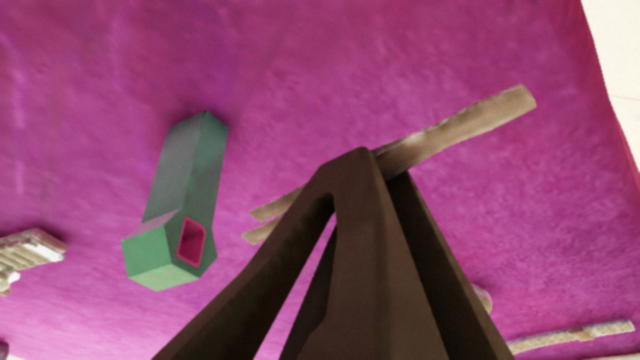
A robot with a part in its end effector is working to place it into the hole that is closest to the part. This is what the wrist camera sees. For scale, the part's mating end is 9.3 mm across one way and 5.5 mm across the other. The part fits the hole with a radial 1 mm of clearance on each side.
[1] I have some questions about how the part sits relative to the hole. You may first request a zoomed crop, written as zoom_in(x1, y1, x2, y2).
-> zoom_in(170, 140, 370, 340)
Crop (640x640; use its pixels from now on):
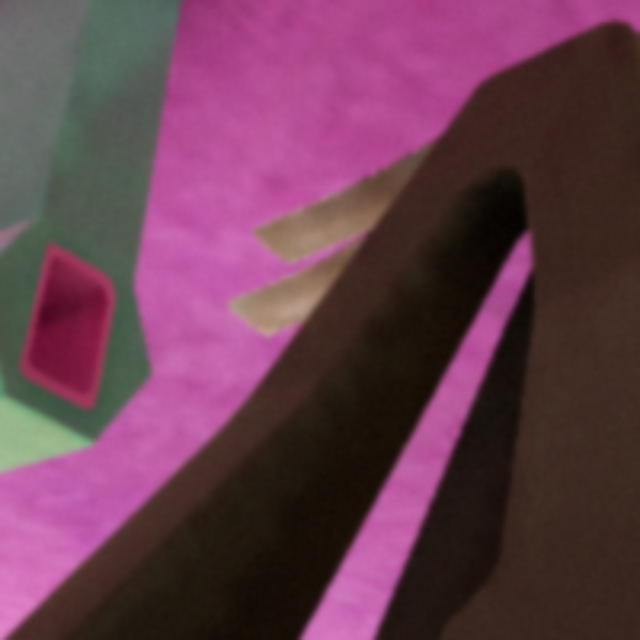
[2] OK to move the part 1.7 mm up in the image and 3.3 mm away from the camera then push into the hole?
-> Not yet. That move goes the wrong way. Tilt the part's rear end 6° down in the image, pivoting on its leading end. Twist it 11° counterclockwise, as seen from its rear end. Shift the part 1.7 mm up in the image and 3.3 mm toward the camera. Then guide it straight in.
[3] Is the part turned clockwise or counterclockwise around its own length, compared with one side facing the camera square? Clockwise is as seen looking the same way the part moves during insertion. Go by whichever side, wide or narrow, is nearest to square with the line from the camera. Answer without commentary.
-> counterclockwise
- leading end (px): [256, 283]
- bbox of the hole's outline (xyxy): [26, 253, 111, 399]
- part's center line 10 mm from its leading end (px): [339, 242]
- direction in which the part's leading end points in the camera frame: [-0.76, 0.39, 0.52]
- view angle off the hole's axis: 46°
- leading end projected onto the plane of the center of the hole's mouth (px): [100, 335]
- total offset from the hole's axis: 3.7 mm
